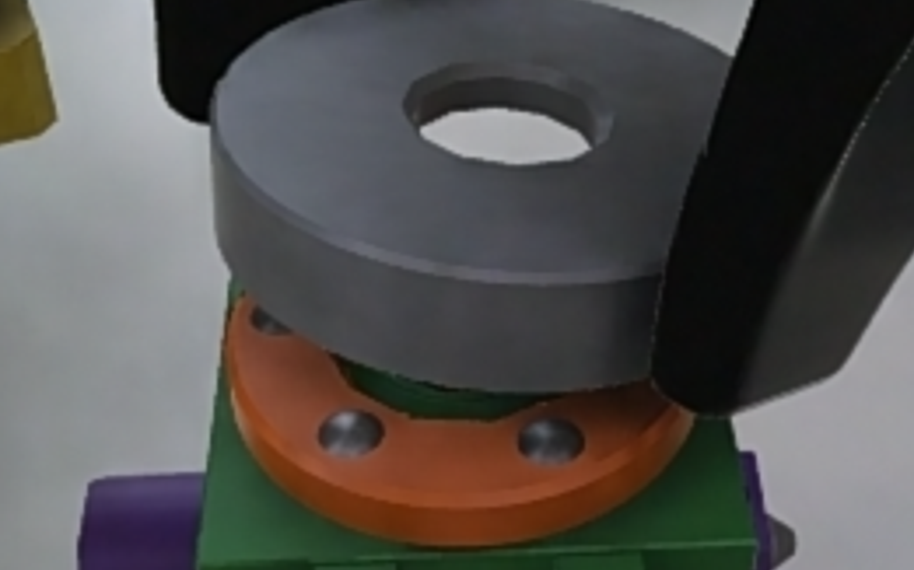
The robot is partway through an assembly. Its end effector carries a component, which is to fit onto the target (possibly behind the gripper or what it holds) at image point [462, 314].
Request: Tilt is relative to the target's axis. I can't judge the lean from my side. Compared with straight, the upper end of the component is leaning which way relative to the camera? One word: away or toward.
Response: away
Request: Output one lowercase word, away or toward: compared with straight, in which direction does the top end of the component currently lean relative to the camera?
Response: away
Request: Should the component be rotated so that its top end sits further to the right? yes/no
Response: no
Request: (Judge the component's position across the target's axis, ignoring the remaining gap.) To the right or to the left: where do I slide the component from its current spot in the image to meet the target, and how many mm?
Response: To the left, 3 mm
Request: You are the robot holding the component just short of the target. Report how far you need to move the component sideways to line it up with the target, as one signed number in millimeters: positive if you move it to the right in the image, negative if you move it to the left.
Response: -3 mm
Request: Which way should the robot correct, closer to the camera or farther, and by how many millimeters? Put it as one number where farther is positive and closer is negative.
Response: -6 mm
